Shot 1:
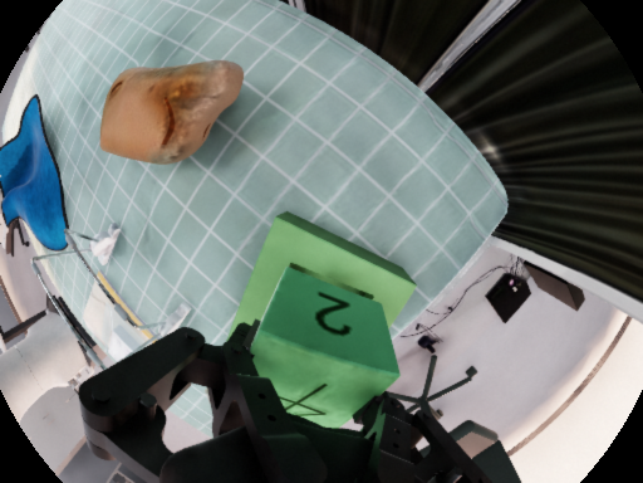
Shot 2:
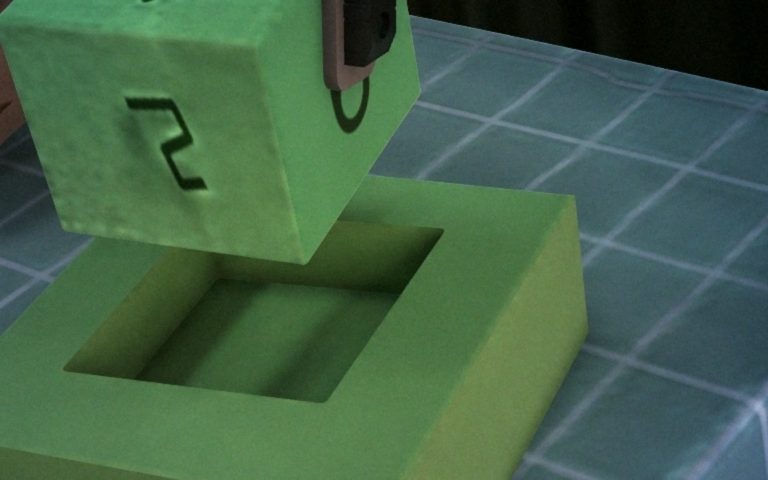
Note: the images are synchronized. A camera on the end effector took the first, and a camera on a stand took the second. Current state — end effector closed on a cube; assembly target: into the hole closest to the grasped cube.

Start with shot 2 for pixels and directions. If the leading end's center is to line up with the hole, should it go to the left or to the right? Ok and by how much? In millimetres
left, 4.1 mm

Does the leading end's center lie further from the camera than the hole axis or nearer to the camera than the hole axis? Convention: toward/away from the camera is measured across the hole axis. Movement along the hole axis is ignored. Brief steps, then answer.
Shot 2: leading end at [247, 161], hole at [259, 297]
Shot 1: leading end at [312, 323], hole at [313, 316]
Let g be the gap along the axis, d the offset away from shot 2's camera, and s the offset to the right in shot 2
s ≈ 4.1 mm
In shot 2 it looks 34.7 mm out along the axis: 0.84 g + 0.55 d = 34.7
In shot 1 it looks 5.0 mm out along the axis: 0.51 g - 0.83 d - 0.24 s = 5.0
Solving: g = 32.8 mm, d = 13.0 mm
Final answer: further

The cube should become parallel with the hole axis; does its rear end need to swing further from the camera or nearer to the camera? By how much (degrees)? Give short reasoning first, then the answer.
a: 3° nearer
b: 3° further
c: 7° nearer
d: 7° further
If it were straight, the cube would be seen about 61° from end-on
It's seen about 54° from end-on
Its rear end leans 61 - 54 = 7° nearer to the camera, so its leading end points further from the camera
Final answer: d

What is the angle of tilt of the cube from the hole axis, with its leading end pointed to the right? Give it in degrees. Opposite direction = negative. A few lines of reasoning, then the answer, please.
Leading end at [247, 161]
30 mm back along its center line: [223, 65]
If it were straight, that would be at [225, 57]
The difference has a component of 2.8 px to the left
At about 4.07 px/mm, that's 2.8 / 4.07 = 0.7 mm
Its rear end leans asin(0.7 / 30) = 1° that way, so its leading end points to the right
Final answer: 1
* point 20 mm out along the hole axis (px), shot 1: [311, 329]
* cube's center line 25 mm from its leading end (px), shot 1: [309, 348]
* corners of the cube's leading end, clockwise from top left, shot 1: [289, 260], [382, 303], [330, 369], [252, 338]
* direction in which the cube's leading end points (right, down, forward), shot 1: [0.06, -0.33, 0.94]
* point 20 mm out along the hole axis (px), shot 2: [245, 233]
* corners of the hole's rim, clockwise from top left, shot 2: [208, 203], [445, 229], [321, 411], [61, 369]
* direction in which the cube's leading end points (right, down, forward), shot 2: [0.14, 0.76, 0.63]
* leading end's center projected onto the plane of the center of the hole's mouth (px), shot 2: [269, 268]
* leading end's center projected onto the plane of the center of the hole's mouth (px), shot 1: [316, 303]

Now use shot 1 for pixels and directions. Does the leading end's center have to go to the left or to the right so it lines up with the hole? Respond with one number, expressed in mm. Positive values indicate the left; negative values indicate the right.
0.4

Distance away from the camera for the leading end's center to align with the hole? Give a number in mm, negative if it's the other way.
13.5

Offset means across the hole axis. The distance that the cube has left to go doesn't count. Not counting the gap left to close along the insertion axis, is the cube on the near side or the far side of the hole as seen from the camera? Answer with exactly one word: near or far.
near
